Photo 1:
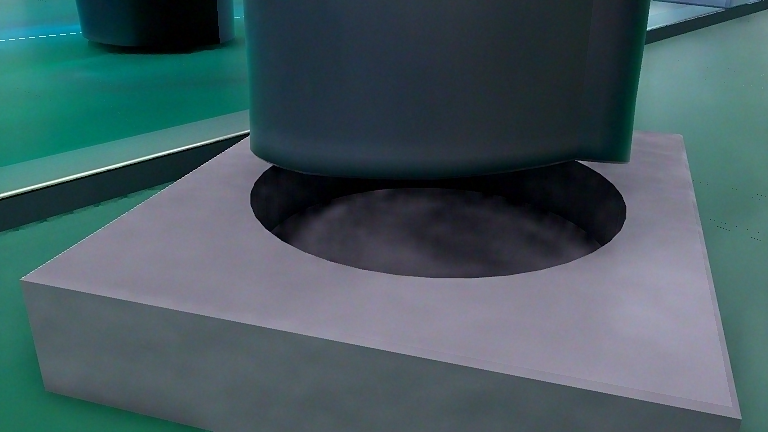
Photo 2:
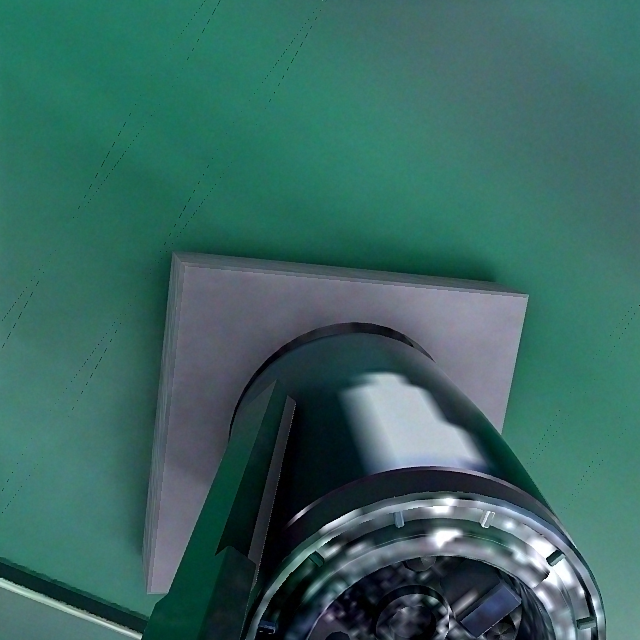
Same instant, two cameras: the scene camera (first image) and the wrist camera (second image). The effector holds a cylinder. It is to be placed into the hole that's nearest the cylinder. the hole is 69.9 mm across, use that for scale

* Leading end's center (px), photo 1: [436, 155]
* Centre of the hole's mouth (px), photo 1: [435, 188]
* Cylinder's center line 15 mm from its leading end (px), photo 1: [439, 74]
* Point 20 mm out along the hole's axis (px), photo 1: [439, 85]
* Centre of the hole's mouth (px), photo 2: [345, 437]
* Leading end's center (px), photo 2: [350, 446]
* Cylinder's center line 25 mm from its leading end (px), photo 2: [364, 487]
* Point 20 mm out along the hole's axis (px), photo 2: [369, 465]
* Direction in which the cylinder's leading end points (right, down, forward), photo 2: [-0.11, -0.26, 0.96]
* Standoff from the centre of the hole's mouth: 7 mm
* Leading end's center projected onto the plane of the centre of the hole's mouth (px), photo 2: [343, 438]
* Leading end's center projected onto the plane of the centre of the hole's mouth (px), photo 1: [434, 187]

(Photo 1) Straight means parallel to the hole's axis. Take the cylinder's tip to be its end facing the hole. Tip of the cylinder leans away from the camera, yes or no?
No

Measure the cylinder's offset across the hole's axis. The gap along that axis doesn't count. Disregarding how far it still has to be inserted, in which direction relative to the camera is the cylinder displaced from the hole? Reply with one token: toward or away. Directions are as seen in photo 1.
away

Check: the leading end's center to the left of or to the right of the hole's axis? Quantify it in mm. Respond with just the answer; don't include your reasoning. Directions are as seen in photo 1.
0 mm

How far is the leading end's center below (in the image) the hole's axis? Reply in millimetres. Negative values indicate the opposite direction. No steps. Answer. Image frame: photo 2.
0

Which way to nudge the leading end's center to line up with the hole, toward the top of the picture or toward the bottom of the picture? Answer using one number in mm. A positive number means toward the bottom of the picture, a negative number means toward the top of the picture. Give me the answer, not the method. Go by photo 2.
0

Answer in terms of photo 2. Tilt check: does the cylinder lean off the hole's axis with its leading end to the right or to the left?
Right
